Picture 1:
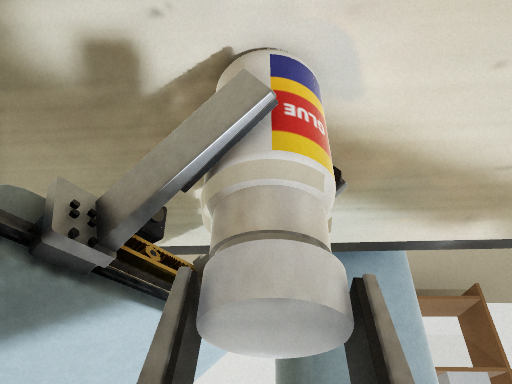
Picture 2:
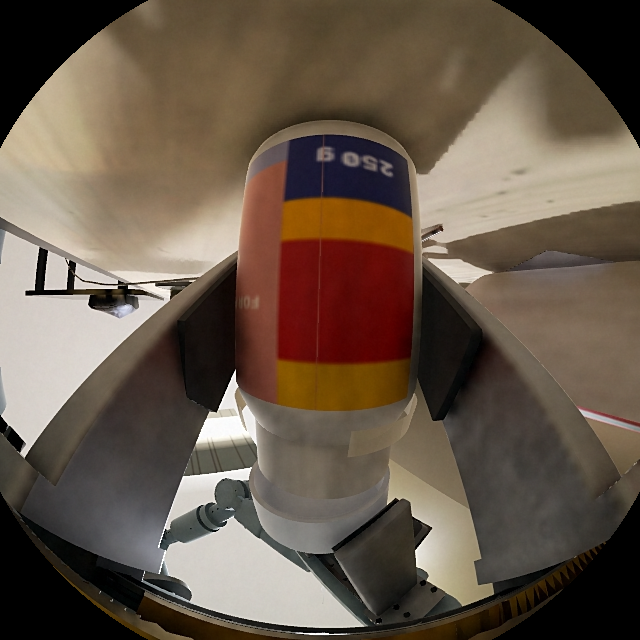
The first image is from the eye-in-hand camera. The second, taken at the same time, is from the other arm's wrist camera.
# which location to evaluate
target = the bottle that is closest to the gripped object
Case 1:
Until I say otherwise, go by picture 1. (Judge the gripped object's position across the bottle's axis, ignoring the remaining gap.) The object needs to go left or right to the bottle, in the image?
Left

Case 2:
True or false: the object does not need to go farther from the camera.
True

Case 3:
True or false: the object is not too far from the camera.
False

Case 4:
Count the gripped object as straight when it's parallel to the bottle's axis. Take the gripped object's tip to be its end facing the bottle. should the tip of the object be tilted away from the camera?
no

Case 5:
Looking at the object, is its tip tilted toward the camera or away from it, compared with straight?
away

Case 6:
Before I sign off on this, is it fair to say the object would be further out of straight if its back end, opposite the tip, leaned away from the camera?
No
